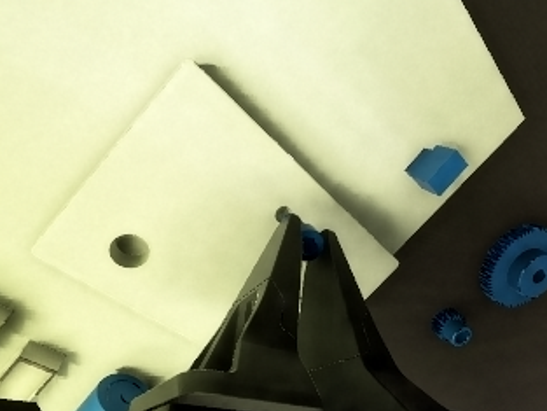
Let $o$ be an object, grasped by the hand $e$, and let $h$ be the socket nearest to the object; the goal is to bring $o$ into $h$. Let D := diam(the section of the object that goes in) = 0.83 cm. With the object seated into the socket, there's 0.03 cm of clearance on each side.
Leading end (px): (290, 221)
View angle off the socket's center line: 23 degrees
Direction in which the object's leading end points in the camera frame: [-0.26, -0.38, 0.89]
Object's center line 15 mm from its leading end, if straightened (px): (299, 234)
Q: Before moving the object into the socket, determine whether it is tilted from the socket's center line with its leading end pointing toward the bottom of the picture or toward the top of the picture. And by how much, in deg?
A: 1 degree down
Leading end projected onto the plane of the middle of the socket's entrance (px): (280, 208)
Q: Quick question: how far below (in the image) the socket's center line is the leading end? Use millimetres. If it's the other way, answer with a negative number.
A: -4
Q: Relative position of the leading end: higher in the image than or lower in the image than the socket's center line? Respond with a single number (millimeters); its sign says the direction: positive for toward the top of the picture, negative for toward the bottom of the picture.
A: 4
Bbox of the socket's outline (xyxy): [275, 206, 293, 223]
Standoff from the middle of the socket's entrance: 20 mm
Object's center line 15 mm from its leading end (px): (299, 233)
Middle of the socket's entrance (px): (284, 215)
